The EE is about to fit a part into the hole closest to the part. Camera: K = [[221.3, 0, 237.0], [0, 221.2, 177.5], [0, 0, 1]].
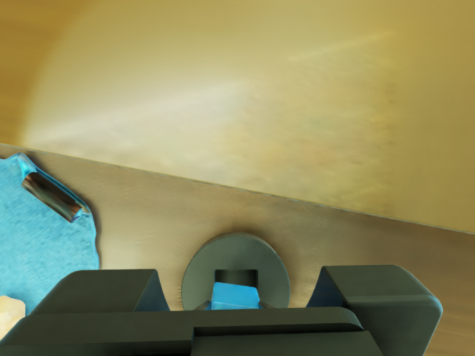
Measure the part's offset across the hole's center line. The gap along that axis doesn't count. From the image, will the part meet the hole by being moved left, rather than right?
No
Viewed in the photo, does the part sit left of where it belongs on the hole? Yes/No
Yes
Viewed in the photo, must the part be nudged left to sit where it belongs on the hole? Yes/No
No
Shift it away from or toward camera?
Toward
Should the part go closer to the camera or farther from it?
Closer
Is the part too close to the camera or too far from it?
Too far
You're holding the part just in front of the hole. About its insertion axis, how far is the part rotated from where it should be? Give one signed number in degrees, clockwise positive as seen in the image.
+9°
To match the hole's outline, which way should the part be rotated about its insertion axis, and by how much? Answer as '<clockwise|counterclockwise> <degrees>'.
counterclockwise 9
